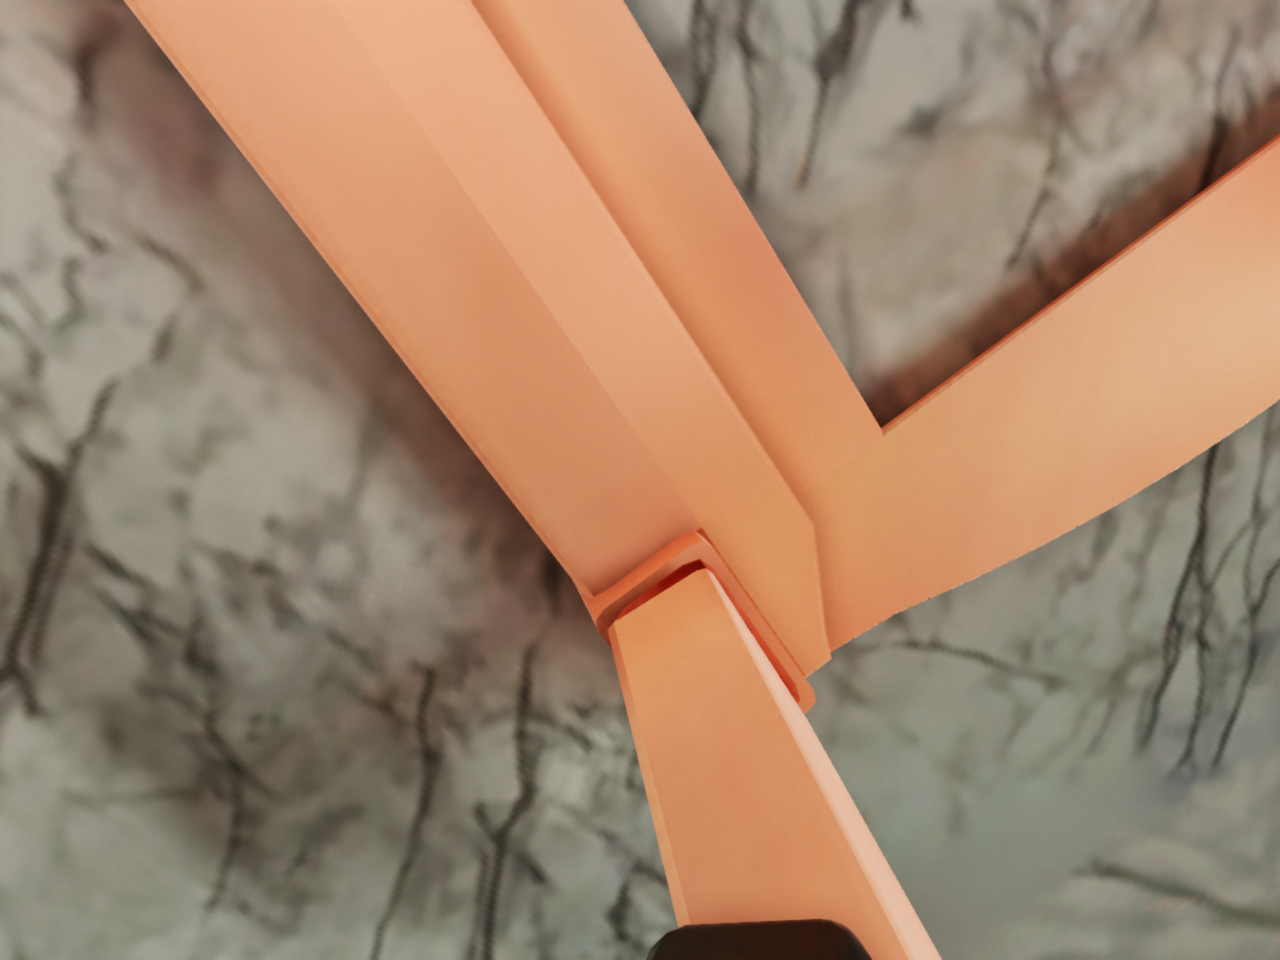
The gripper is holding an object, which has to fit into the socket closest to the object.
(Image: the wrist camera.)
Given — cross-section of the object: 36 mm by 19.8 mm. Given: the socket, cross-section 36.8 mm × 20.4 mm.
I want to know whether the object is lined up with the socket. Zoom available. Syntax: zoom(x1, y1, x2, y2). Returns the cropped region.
zoom(450, 360, 1050, 960)
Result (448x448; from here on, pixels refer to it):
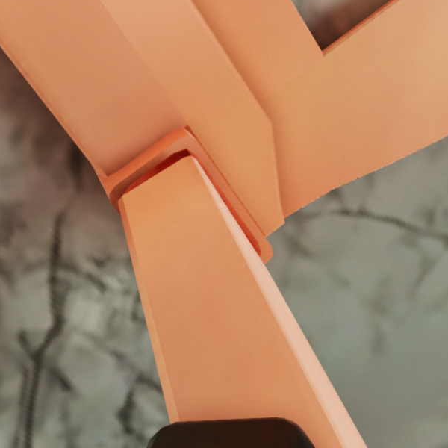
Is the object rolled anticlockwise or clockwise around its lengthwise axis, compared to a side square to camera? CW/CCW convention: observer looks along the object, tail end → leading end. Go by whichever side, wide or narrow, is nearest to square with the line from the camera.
anticlockwise
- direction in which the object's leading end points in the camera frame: [-0.12, -0.27, 0.96]
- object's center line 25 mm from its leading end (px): x=218, y=295
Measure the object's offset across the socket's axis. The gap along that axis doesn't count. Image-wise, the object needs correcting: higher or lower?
Lower
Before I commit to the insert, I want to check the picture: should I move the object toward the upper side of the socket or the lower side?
Move it toward the lower side in the picture.
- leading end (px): x=194, y=239
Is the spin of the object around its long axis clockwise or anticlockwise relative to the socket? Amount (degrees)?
2 degrees clockwise
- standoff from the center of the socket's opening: 9.0 mm
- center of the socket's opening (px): x=194, y=225
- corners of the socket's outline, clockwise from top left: x=115, y=195, x=187, y=141, x=267, y=254, x=200, y=304
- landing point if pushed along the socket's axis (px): x=183, y=222
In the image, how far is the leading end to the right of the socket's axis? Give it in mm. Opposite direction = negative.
-2.6
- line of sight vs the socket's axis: 30 degrees
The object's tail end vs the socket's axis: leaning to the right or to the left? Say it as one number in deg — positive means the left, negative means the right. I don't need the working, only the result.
+7
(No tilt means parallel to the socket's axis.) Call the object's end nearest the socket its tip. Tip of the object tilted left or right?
Right
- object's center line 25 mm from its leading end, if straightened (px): x=232, y=294
